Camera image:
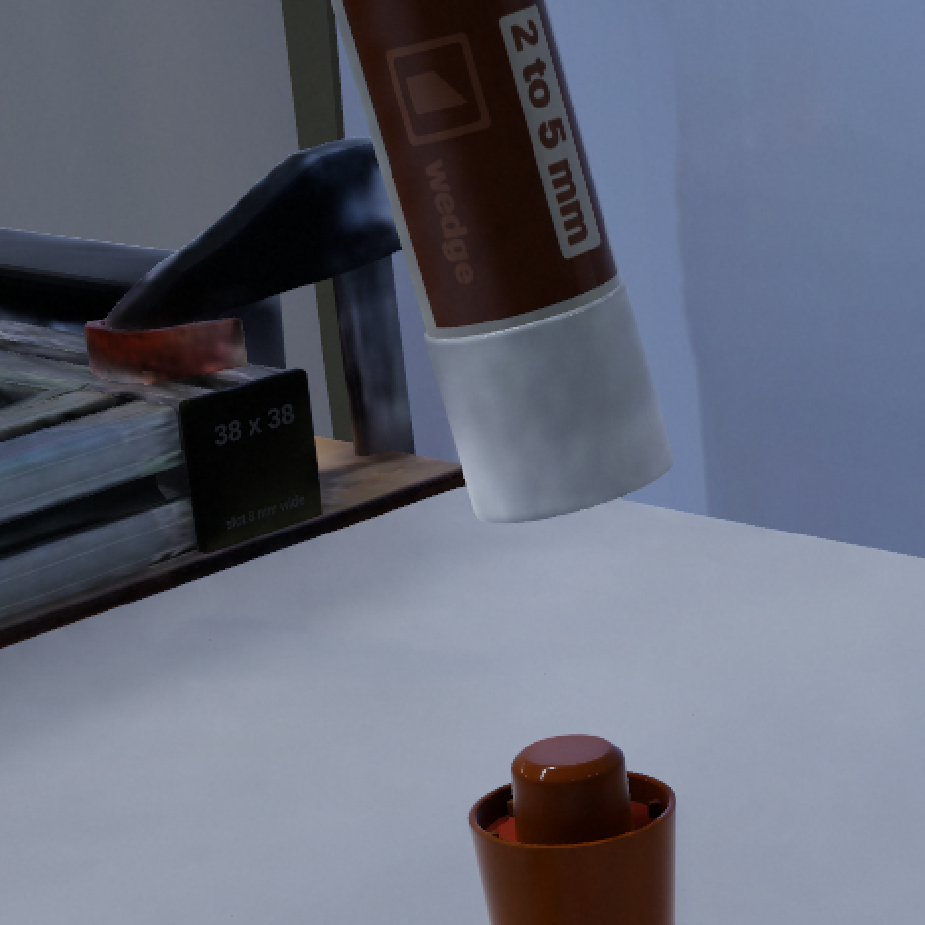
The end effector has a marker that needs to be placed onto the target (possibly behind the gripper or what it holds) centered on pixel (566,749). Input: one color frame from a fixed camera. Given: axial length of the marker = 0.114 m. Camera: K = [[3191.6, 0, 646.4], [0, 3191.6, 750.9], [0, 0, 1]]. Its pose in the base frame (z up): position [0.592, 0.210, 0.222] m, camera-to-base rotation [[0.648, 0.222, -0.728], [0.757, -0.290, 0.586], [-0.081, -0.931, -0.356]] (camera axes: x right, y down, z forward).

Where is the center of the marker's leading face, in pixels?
(575, 488)

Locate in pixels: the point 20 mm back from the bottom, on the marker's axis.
(513, 268)

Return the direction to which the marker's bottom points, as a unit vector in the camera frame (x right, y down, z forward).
[0.26, 0.92, 0.31]

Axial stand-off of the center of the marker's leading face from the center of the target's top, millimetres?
23.7 mm

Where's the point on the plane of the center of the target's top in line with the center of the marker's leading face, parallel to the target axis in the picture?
(598, 742)

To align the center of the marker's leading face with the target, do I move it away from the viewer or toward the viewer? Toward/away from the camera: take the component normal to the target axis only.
toward

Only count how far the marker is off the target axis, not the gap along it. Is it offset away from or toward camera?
Away

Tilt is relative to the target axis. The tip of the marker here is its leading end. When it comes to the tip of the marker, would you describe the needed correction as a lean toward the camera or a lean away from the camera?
Away

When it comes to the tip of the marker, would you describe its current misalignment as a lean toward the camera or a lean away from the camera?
Toward

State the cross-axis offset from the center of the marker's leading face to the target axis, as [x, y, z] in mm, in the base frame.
[-0.8, -3.1, 0.0]

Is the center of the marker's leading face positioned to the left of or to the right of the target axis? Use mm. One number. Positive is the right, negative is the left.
2.9

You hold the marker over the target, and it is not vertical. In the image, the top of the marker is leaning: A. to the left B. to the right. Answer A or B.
A

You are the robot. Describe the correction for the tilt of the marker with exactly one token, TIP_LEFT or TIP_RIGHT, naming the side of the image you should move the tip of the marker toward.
TIP_LEFT

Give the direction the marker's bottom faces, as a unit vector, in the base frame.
[0.15, 0.11, -0.98]
